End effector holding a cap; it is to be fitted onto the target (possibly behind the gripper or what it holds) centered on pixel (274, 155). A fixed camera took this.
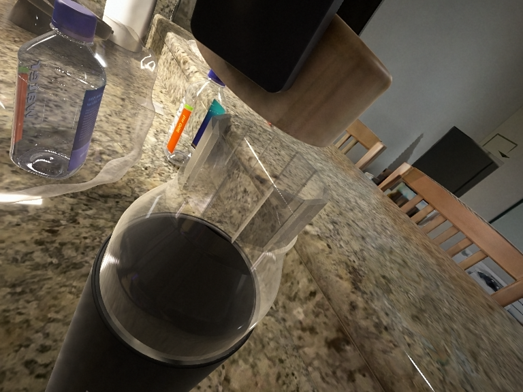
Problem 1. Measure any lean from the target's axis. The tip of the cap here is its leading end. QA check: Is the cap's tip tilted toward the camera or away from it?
The tip is tilted 6° away from the camera.

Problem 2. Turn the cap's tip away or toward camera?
toward

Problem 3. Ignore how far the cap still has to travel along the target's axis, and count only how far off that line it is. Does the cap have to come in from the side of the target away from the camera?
Yes

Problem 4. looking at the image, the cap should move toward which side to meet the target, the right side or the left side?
the right side

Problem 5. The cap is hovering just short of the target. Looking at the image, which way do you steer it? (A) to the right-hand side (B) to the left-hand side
A

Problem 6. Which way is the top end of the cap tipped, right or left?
It's tipped right.

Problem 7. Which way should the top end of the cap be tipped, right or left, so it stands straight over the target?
It should be tipped left.

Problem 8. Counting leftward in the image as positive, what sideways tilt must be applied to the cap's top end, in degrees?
5°
